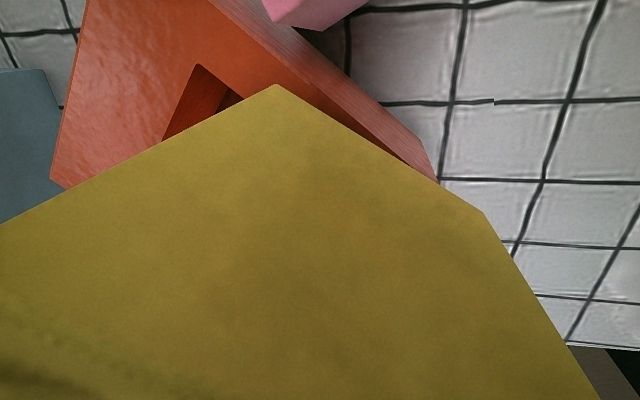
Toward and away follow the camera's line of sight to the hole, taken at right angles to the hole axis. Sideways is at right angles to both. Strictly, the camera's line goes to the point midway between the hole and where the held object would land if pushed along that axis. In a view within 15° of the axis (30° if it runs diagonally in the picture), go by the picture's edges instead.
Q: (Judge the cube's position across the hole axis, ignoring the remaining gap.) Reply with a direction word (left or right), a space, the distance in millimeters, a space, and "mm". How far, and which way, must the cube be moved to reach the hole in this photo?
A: left 30.8 mm
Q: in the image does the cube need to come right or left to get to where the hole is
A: left
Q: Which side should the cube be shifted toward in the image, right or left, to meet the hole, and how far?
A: Left, 30.8 mm
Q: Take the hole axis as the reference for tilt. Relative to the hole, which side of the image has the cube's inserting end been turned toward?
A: Left
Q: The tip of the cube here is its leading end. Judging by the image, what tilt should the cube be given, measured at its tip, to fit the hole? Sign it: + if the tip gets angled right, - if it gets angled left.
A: 2°
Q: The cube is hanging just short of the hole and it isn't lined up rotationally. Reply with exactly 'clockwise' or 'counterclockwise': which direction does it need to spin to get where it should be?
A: clockwise
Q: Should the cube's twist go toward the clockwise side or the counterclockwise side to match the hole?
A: clockwise
